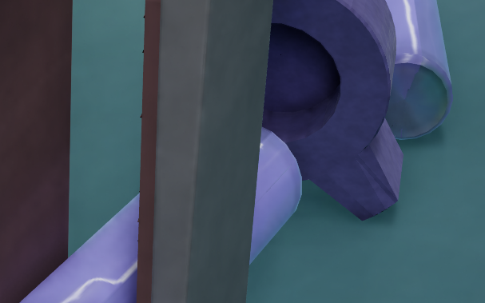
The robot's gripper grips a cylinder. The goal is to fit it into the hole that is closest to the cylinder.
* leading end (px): [248, 174]
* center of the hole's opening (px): [272, 83]
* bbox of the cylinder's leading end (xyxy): [194, 118, 304, 228]
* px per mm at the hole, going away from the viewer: 5.2
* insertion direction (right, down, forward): [0.15, -0.42, 0.89]
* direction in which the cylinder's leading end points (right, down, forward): [0.38, -0.29, 0.88]
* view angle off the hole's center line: 30°

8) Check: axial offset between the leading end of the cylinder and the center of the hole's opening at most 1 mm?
no
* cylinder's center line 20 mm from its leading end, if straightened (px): [227, 249]
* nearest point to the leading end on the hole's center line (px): [247, 171]
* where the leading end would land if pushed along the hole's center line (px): [273, 86]

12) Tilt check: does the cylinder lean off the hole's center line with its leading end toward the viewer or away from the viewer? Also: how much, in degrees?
away, 3°

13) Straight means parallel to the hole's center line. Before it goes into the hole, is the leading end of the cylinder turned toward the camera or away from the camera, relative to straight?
away

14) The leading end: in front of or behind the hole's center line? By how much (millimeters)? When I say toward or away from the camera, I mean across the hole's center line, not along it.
behind, 0.4 mm

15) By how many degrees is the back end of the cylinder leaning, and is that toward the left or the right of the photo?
15°, toward the left.
